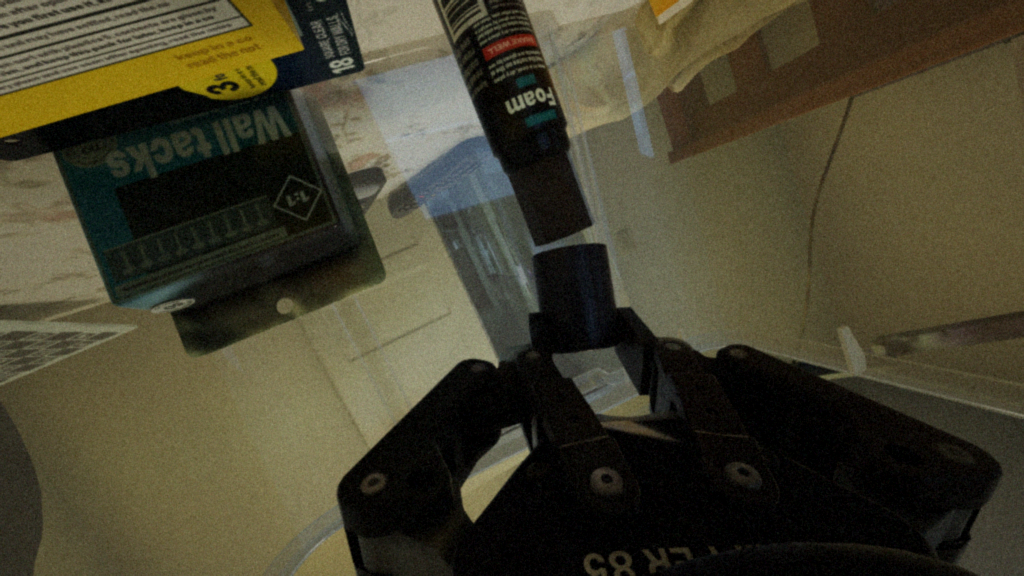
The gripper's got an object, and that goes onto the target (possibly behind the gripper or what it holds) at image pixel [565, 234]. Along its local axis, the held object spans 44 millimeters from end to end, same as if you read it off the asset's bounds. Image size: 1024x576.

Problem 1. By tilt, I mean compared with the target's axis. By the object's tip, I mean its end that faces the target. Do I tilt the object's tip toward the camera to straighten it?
Yes.
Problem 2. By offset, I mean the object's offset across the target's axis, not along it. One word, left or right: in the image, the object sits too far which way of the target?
left
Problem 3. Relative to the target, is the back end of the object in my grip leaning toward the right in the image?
No
